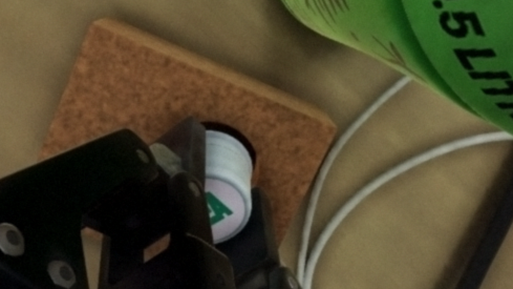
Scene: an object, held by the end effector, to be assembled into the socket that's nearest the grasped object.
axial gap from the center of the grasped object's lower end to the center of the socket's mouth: 0.0041 m
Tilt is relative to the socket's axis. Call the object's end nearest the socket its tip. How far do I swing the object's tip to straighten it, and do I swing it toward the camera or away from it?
12.7°, away from the camera
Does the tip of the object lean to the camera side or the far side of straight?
It leans to the camera side, by 12.7°.
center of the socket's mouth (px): [207, 171]
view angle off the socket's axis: 21.3°
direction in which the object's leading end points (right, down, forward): [-0.08, -0.43, 0.90]
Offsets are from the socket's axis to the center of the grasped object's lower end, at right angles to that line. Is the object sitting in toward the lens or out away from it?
in
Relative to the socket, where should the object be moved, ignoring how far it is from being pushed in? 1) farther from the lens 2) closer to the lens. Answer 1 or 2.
1
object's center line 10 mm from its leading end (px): [206, 185]
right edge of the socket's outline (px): [258, 172]
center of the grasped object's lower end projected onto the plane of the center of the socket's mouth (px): [207, 165]
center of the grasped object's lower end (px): [207, 169]
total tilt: 12.7°
